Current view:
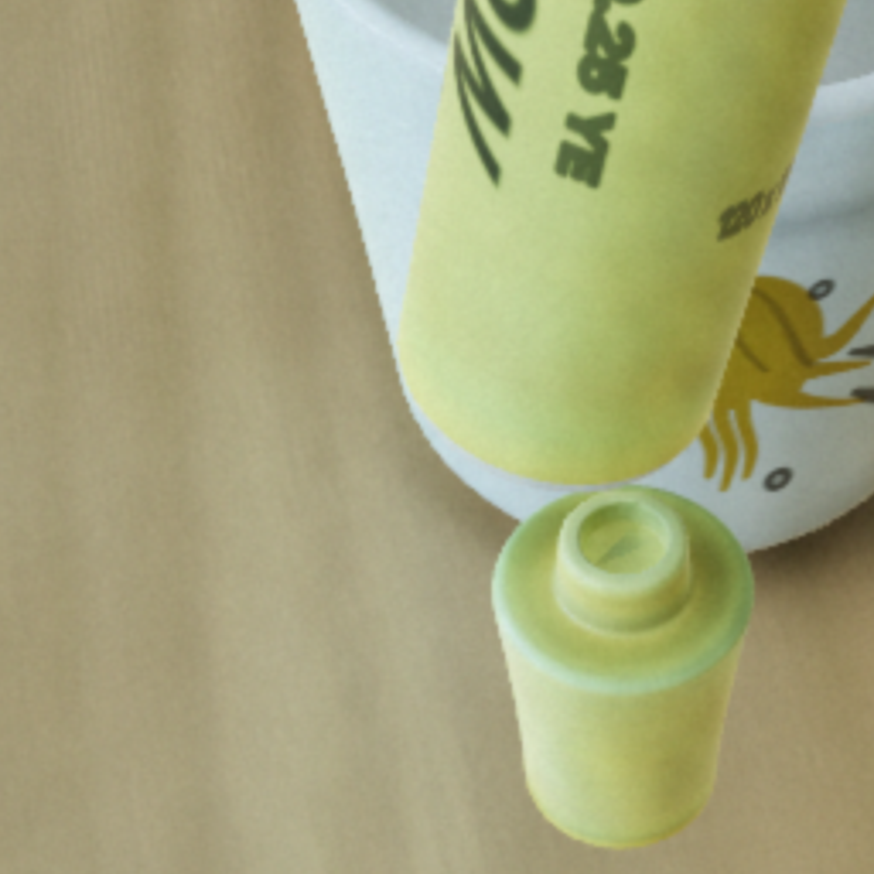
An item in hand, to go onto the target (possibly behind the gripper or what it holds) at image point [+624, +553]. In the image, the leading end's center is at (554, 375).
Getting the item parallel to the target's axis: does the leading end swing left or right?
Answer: right
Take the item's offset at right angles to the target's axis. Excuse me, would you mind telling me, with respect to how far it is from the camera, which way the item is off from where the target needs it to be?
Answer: Too near the camera
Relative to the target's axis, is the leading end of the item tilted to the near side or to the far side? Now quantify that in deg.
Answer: 0°
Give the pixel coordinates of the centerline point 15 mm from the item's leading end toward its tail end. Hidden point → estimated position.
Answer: (603, 181)
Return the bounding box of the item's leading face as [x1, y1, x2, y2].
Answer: [394, 258, 709, 501]
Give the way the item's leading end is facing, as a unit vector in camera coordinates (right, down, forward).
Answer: [-0.18, 0.53, 0.83]
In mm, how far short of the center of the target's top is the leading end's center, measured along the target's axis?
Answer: 28.4 mm
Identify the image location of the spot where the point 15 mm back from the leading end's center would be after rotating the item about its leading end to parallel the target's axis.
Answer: (549, 177)
